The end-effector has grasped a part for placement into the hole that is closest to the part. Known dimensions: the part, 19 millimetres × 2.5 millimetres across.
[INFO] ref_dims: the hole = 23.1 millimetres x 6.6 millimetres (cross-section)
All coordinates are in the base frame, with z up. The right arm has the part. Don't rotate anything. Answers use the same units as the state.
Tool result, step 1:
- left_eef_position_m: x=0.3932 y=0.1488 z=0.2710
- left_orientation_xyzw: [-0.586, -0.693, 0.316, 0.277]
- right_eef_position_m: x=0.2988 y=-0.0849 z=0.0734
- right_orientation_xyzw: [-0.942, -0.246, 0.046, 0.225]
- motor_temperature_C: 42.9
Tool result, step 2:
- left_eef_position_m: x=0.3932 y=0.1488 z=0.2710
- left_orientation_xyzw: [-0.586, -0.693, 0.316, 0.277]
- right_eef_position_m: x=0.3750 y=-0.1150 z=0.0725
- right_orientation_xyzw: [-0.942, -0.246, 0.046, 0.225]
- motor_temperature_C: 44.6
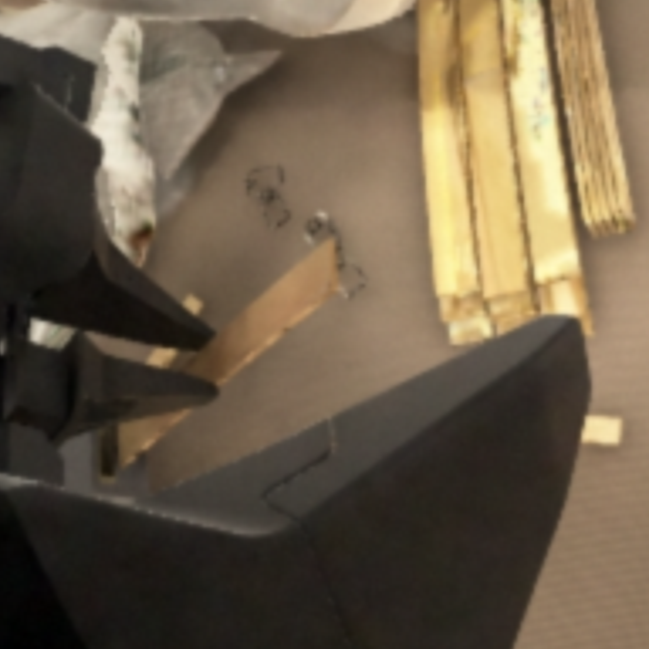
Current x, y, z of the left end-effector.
x=0.3932 y=0.1488 z=0.2710

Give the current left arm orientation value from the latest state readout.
[-0.586, -0.693, 0.316, 0.277]
